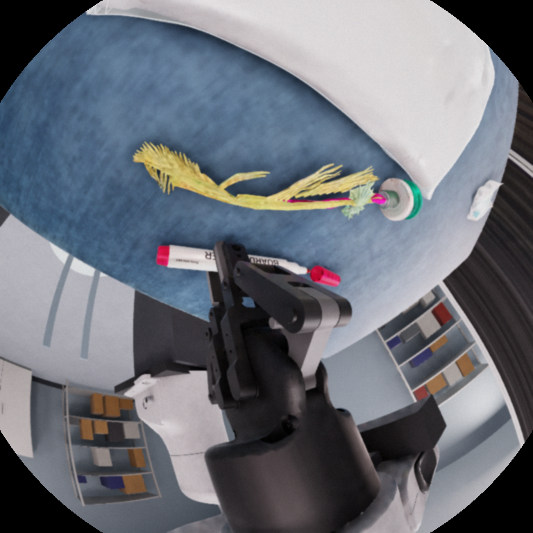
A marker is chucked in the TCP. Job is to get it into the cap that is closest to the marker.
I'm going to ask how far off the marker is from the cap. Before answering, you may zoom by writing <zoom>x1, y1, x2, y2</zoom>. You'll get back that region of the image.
<zoom>270, 230, 370, 330</zoom>
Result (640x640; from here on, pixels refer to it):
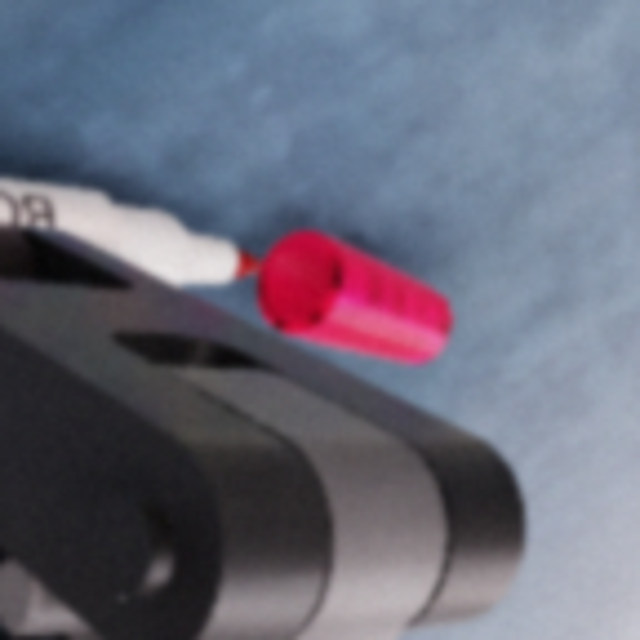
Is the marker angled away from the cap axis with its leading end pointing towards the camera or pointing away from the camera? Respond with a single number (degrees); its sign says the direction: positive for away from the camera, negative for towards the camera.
-7
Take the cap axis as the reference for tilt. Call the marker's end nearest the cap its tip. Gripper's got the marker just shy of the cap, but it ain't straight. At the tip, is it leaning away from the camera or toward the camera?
Toward
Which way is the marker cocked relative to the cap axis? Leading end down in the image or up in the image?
Up
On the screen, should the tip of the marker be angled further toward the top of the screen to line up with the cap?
No
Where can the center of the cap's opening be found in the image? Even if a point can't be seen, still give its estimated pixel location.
[298, 281]
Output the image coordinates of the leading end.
[258, 265]
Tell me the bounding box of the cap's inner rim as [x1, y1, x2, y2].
[265, 242, 331, 321]
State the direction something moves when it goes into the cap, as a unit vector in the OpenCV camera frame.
[0.74, 0.23, 0.64]
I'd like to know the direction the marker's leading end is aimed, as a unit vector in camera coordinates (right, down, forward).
[0.85, 0.09, 0.51]
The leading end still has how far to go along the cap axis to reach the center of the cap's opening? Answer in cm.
1.14 cm
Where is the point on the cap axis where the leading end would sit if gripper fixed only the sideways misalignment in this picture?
[255, 266]
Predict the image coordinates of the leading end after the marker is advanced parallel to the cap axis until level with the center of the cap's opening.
[301, 281]
